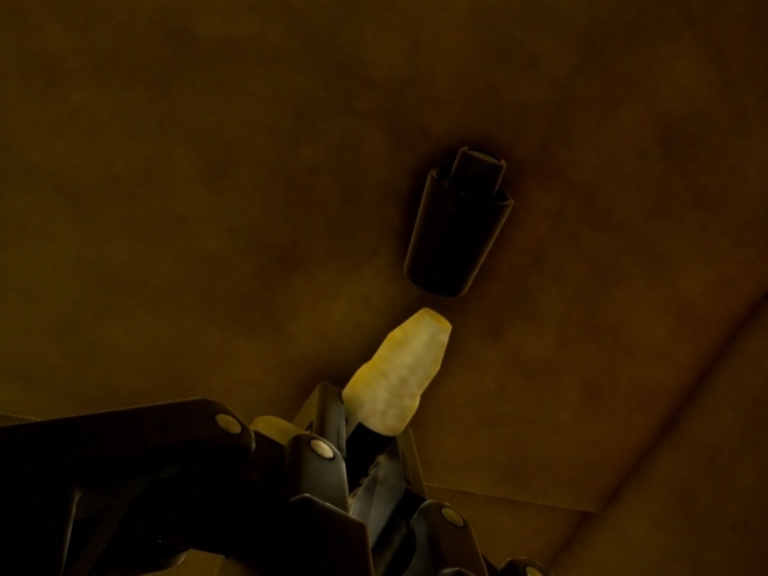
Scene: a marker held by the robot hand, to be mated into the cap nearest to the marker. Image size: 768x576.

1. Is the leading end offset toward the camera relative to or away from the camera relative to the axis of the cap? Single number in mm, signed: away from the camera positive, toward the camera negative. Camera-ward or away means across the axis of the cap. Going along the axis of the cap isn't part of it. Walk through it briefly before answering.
Leading end at [437, 317], cap at [435, 278]
Gap along the axis ≈ 7.8 mm
Pushed straight in, it lands at [449, 289]
Its miss has a component of 4.9 px toward the camera
Scale that way ≈ 1.78 px/mm
Offset = 4.9 / 1.78 = 2.8 mm
So: -2.8
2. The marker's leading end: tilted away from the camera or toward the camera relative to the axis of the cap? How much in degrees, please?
away, 13°
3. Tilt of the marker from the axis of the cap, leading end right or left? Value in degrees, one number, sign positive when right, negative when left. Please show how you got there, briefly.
Leading end at [437, 317]
30 mm back along its center line: [369, 415]
If it were straight, that would be at [397, 415]
The difference has a component of 25.9 px left
At about 4.03 px/mm, that's 25.9 / 4.03 = 6.4 mm
Its back end leans asin(6.4 / 30) = 12° that way, so its leading end points right
So: +12
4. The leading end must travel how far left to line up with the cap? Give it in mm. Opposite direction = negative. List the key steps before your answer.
Leading end at [437, 317], cap at [435, 278]
Gap along the axis ≈ 7.8 mm
Pushed straight in, it lands at [449, 289]
Its miss has a component of 16.8 px right
Scale that way ≈ 4.4 px/mm
Offset = 16.8 / 4.4 = 3.8 mm
So: +3.8
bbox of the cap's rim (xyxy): [404, 262, 465, 296]
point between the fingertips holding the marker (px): [346, 435]
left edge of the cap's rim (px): [405, 267]
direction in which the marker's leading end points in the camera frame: [0.53, -0.81, -0.25]
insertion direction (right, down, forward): [0.30, -0.85, -0.44]
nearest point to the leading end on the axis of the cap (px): [424, 306]
